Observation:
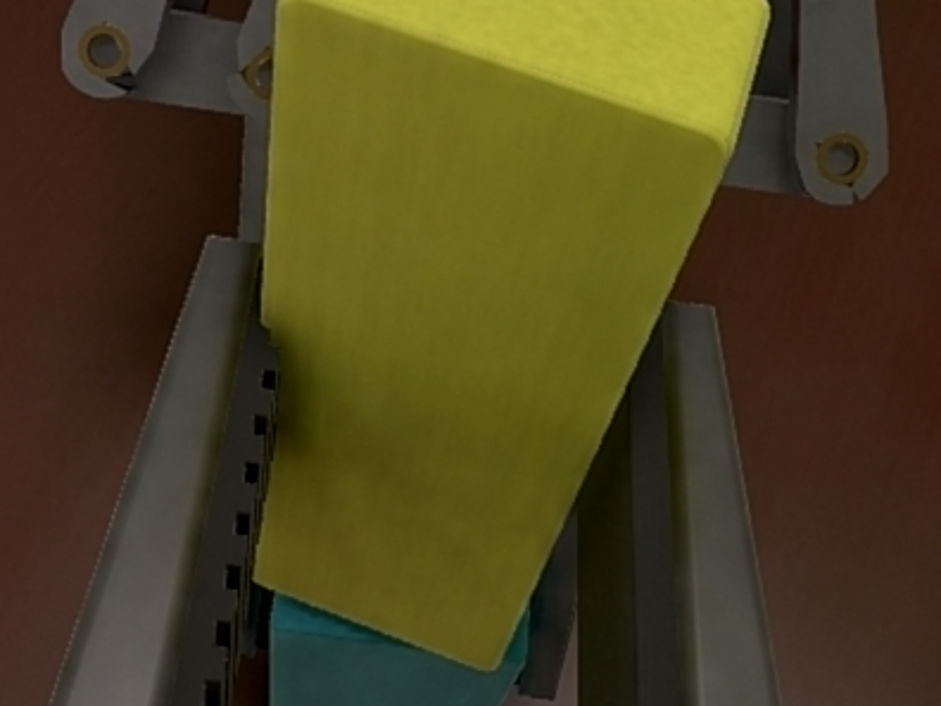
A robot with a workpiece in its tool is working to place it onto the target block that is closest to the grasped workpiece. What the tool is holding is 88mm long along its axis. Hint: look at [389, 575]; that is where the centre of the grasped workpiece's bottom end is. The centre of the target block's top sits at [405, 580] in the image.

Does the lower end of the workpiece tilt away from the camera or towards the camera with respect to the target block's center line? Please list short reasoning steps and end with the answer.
Lower end at [389, 575]
50 mm back along its center line: [449, 329]
If it were straight, that would be at [431, 382]
The difference has a component of 56.4 px away from the camera
At about 11.06 px/mm, that's 56.4 / 11.06 = 5.1 mm
Its top leans asin(5.1 / 50) = 6° that way, so its lower end points towards the camera
Answer: towards
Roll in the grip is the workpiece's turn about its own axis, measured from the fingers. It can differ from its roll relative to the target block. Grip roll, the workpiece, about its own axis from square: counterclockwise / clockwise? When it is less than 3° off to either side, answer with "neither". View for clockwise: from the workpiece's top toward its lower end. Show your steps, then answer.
Across its lower end, its midline runs from [270, 529] to [511, 621]
Square in the fingers, that would run from [261, 558] to [516, 591]
So it's rolled about 14° clockwise
Answer: clockwise
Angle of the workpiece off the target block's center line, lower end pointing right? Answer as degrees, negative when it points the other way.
-1
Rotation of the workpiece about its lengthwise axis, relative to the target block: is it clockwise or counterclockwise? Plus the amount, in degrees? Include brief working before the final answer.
Across its lower end, its midline runs from [270, 529] to [511, 621]
Matched to the target block, that would run from [261, 557] to [516, 593]
So it's rolled about 14° clockwise
Answer: clockwise, 14°
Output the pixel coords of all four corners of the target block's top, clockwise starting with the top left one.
[290, 502], [534, 534], [525, 663], [269, 629]
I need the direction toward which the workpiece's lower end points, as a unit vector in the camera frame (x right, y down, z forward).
[-0.11, 0.60, 0.79]
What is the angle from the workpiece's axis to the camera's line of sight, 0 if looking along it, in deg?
24°
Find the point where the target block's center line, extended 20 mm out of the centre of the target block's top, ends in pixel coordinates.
[420, 519]
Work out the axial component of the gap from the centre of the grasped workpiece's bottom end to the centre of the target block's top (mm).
1.9 mm
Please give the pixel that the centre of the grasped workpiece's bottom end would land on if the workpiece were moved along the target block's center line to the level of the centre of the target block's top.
[388, 580]
